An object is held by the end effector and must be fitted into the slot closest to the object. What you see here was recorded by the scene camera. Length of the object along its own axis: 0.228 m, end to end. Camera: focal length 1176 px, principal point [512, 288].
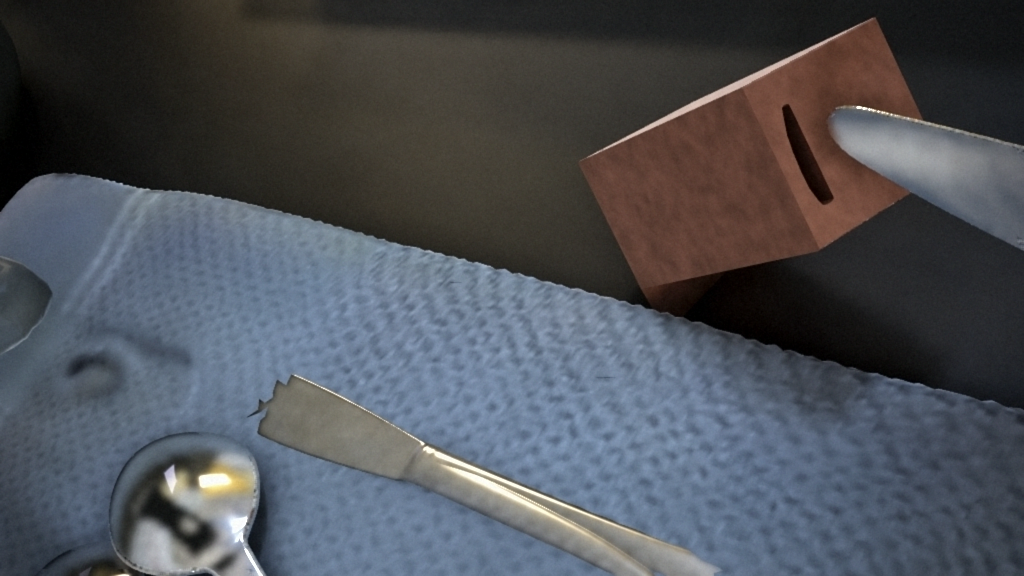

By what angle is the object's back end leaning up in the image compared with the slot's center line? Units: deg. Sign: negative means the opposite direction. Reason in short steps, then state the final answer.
Leading end at [827, 121]
30 mm back along its center line: [972, 182]
If it were straight, that would be at [963, 70]
The difference has a component of 108.8 px down in the image
At about 6.98 px/mm, that's 108.8 / 6.98 = 15.6 mm
Its back end leans asin(15.6 / 30) = 31° that way, so its leading end points up in the image
=> -31

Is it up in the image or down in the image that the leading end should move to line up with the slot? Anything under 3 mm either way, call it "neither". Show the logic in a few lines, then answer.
Leading end at [827, 121], slot at [803, 155]
Gap along the axis ≈ 7.5 mm
Pushed straight in, it lands at [799, 131]
Its miss has a component of 24.7 px up in the image
Scale that way ≈ 5.88 px/mm
Offset = 24.7 / 5.88 = 4.2 mm
=> Down
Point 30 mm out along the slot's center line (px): [931, 113]
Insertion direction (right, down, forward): [-0.40, 0.11, 0.91]
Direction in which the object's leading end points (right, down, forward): [-0.49, -0.40, 0.77]
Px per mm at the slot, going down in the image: 5.9
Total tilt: 31 degrees
